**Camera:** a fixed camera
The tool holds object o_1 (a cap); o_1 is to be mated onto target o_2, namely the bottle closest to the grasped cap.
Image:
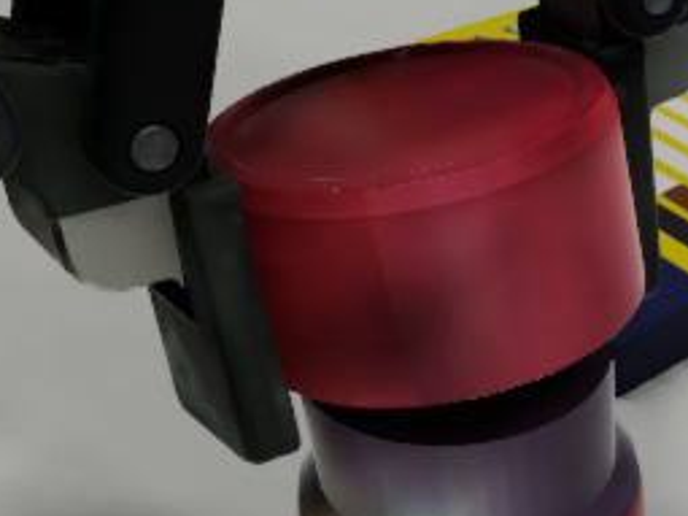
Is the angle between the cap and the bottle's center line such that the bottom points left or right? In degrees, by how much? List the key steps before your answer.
Bottom at x=455, y=307
20 mm back along its center line: x=419, y=161
If it were straight, that would be at x=440, y=169
The difference has a component of 20.9 px left
At about 8.34 px/mm, that's 20.9 / 8.34 = 2.5 mm
Its top leans asin(2.5 / 20) = 7° that way, so its bottom points right
Final answer: 7° right
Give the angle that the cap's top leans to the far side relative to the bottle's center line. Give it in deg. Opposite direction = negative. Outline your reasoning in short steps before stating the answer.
Bottom at x=455, y=307
20 mm back along its center line: x=419, y=161
If it were straight, that would be at x=440, y=169
The difference has a component of 11.2 px to the far side
At about 4.02 px/mm, that's 11.2 / 4.02 = 2.8 mm
Its top leans asin(2.8 / 20) = 8° that way, so its bottom points to the near side
Final answer: 8
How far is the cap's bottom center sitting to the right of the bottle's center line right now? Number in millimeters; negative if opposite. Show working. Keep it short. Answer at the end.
Bottom at x=455, y=307, bottle at x=457, y=345
Gap along the axis ≈ 5.7 mm
Pushed straight on, it lands at x=459, y=343
Its miss has a component of 1.9 px right
Scale that way ≈ 7.65 px/mm
Offset = 1.9 / 7.65 = 0.2 mm
Final answer: 0.2
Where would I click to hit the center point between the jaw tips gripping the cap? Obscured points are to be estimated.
x=438, y=356
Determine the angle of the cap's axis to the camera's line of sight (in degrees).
65
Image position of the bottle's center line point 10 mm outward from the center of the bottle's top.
x=450, y=281
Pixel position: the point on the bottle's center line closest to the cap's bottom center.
x=453, y=309
